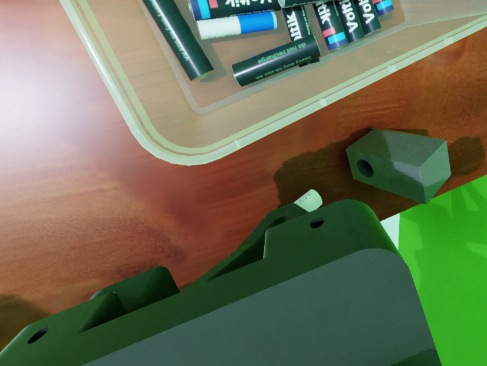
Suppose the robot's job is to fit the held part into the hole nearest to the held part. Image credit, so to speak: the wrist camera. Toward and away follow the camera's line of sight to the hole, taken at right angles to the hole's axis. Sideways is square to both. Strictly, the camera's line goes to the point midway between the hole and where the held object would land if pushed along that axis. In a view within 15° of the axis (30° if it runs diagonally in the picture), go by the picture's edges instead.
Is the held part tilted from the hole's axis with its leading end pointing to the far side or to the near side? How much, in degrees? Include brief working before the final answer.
If it were straight, the held part would be seen about 65° from end-on
It's seen about 64° from end-on
Its rear end leans 65 - 64 = 1° to the near side, so its leading end points to the far side
So: far side, 1°

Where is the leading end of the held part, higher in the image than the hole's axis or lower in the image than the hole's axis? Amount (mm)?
higher, 5.0 mm

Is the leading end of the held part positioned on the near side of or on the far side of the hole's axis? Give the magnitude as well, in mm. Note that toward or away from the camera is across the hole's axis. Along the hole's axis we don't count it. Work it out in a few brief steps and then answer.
Leading end at [316, 196], hole at [365, 168]
Gap along the axis ≈ 35.3 mm
Pushed straight in, it lands at [355, 165]
Its miss has a component of 5.3 px to the far side
Scale that way ≈ 0.93 px/mm
Offset = 5.3 / 0.93 = 5.7 mm
So: far side, 5.7 mm
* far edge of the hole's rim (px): [360, 172]
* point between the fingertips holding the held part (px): [286, 218]
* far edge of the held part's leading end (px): [313, 199]
